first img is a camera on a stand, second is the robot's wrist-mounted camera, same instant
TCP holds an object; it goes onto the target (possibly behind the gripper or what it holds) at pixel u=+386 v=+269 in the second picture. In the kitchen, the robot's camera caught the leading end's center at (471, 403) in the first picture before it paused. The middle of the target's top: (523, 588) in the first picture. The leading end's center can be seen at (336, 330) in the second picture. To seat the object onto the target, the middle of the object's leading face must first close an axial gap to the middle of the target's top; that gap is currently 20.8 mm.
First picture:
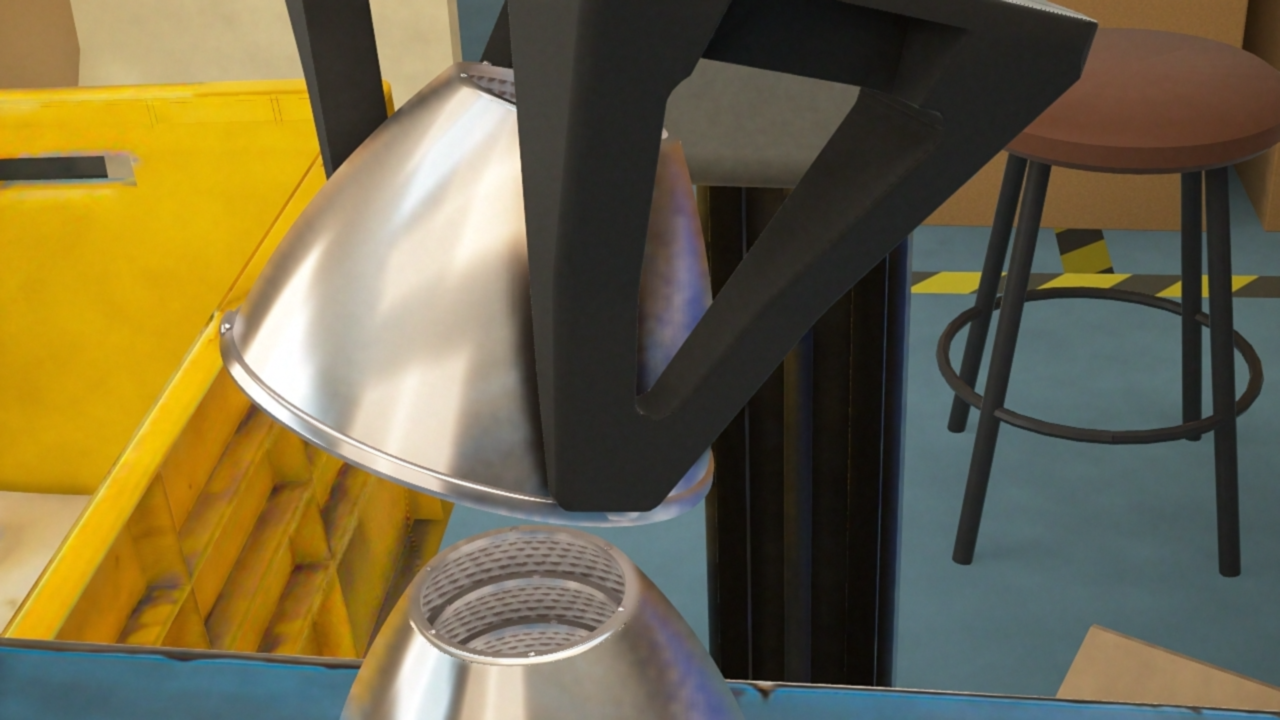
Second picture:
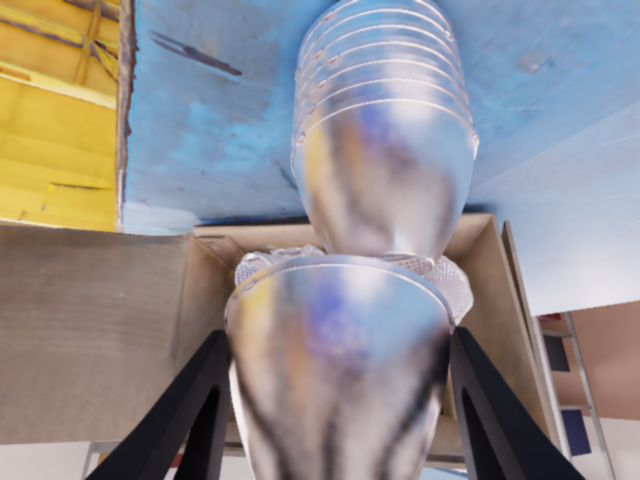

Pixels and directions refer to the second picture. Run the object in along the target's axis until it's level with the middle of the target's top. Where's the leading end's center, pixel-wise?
(336, 269)
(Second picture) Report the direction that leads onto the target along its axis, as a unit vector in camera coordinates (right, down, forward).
[0.02, -0.92, 0.40]
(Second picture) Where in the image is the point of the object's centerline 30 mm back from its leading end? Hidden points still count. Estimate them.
(334, 433)
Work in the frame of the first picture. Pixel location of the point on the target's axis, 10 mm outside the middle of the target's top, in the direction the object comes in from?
(517, 528)
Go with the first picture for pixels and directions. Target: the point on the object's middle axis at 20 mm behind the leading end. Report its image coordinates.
(512, 273)
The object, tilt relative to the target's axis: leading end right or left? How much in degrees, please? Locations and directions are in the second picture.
left, 1°
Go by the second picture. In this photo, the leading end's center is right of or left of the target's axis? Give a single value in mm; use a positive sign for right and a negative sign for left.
-17
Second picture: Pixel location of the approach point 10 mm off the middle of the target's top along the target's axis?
(388, 298)
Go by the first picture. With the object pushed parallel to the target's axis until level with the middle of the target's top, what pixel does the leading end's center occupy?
(484, 526)
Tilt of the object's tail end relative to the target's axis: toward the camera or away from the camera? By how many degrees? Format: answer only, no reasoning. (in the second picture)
toward, 23°
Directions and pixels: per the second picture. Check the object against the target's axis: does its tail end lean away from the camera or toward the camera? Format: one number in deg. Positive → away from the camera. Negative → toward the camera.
-23
